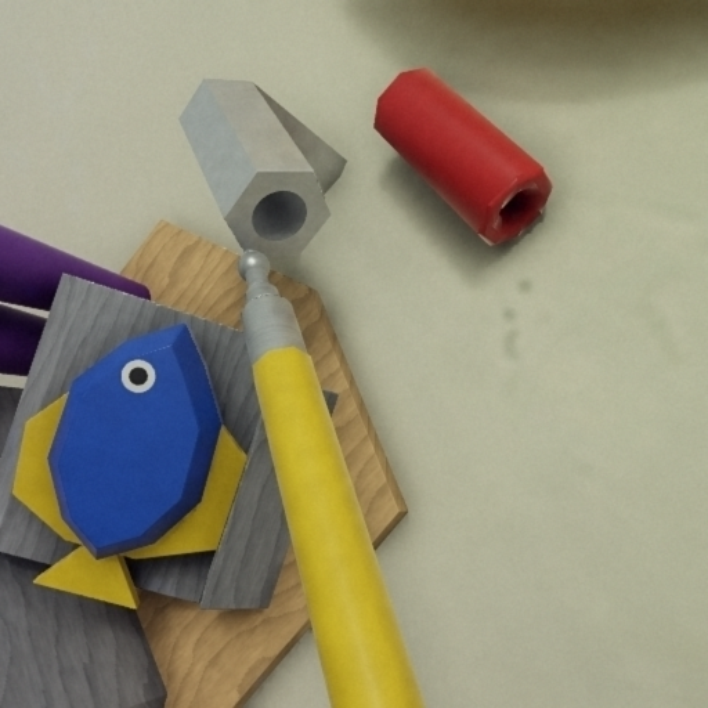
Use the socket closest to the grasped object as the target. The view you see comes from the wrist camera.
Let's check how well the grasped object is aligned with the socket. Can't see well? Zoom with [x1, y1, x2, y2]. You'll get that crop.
[150, 140, 370, 360]
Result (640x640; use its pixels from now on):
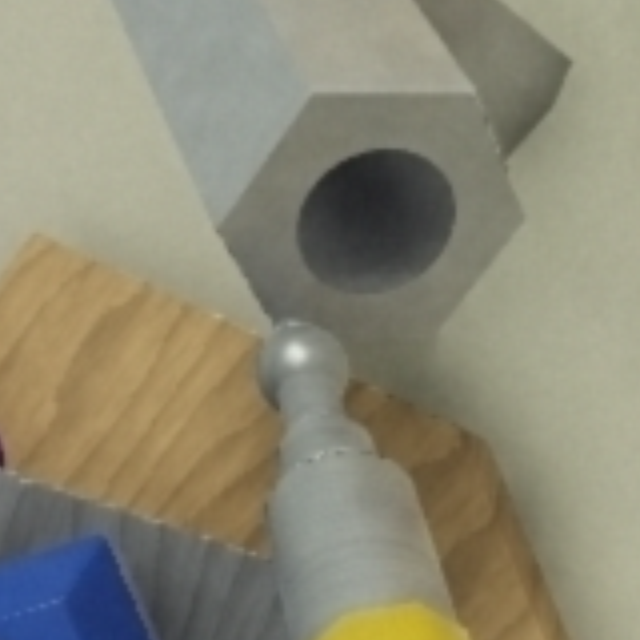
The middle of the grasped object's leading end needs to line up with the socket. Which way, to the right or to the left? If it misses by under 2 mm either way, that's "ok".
right
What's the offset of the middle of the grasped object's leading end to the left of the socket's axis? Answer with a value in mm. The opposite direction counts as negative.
+8.0
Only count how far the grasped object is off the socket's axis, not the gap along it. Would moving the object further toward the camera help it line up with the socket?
Yes
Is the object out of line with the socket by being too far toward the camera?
No
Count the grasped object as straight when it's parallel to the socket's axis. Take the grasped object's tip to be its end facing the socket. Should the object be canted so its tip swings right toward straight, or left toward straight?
Left
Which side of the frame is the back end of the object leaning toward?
Left
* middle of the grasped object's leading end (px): (289, 327)
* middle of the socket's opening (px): (377, 223)
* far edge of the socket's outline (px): (406, 284)
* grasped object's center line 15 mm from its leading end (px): (332, 480)
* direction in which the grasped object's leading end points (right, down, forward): [-0.28, -0.71, 0.65]
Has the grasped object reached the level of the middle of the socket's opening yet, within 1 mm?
yes
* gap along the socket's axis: 0.3 mm
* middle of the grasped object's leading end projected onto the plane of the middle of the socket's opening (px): (288, 325)
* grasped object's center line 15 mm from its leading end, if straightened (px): (357, 471)
